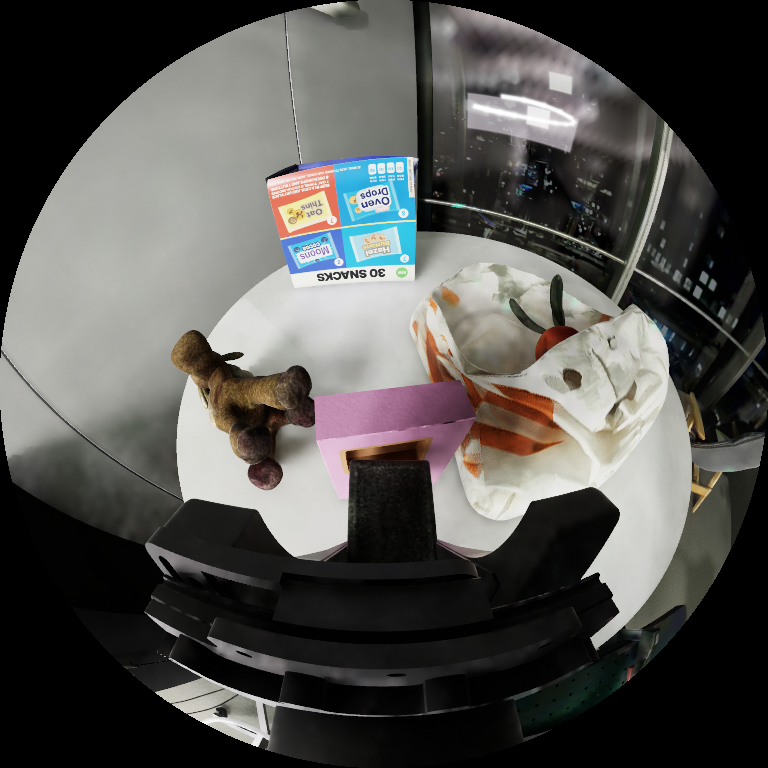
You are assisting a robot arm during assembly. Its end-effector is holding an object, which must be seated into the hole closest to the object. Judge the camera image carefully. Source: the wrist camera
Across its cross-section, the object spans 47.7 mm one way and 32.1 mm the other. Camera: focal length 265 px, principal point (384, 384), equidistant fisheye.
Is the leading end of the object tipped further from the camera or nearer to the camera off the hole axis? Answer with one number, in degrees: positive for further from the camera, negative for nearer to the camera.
+1.5
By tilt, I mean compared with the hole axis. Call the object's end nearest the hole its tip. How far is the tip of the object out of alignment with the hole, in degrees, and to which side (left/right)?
9.2 degrees, right
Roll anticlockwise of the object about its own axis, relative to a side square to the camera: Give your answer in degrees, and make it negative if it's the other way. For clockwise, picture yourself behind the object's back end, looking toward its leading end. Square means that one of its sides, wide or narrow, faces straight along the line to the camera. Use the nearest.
-6.4
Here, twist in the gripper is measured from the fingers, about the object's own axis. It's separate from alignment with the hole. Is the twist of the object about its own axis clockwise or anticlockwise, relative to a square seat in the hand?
clockwise
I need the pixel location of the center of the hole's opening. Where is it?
(385, 457)
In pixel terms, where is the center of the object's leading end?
(387, 468)
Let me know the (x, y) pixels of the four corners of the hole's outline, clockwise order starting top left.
(344, 451), (428, 439), (419, 461), (348, 472)
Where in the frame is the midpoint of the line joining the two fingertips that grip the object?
(390, 546)
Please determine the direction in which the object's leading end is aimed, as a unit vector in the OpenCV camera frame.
[-0.02, -0.76, 0.64]
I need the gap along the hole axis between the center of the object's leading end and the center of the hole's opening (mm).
8
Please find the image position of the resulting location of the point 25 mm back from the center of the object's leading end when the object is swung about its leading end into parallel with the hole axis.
(395, 505)
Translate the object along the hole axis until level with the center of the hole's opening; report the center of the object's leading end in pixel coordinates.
(385, 457)
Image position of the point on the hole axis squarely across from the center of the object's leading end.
(388, 468)
